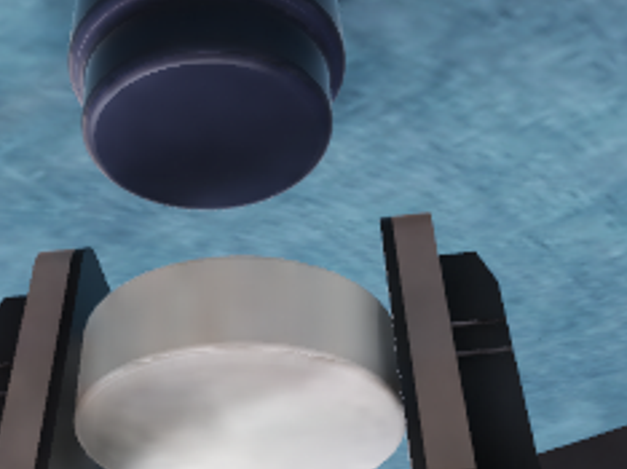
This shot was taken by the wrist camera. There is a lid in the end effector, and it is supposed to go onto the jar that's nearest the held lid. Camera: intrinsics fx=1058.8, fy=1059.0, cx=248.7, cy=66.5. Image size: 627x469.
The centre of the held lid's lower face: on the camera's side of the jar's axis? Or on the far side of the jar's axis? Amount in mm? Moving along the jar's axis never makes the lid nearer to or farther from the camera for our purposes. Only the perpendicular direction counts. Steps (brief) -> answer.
Leading end at [240, 343], jar at [207, 141]
Gap along the axis ≈ 23.7 mm
Pushed straight on, it lands at [236, 194]
Its miss has a component of 54.3 px away from the camera
Scale that way ≈ 4.44 px/mm
Offset = 54.3 / 4.44 = 12.2 mm
Answer: far side, 12.2 mm
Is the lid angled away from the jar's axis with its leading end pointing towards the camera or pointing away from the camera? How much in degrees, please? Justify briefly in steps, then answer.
If it were straight, the lid would be seen about 61° from end-on
It's seen about 60° from end-on
Its rear end leans 61 - 60 = 1° towards the camera, so its leading end points away from the camera
Answer: away, 1 degree
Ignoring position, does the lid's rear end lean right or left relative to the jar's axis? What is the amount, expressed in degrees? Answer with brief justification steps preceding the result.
Leading end at [240, 343]
10 mm back along its center line: [240, 415]
If it were straight, that would be at [242, 416]
The difference has a component of 2.0 px left
At about 8.18 px/mm, that's 2.0 / 8.18 = 0.2 mm
Its rear end leans asin(0.2 / 10) = 1° that way, so its leading end points right
Answer: left, 1 degree
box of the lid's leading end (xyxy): [84, 252, 396, 416]
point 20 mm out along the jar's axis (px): [208, 266]
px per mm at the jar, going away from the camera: 4.7
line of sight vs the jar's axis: 50 degrees
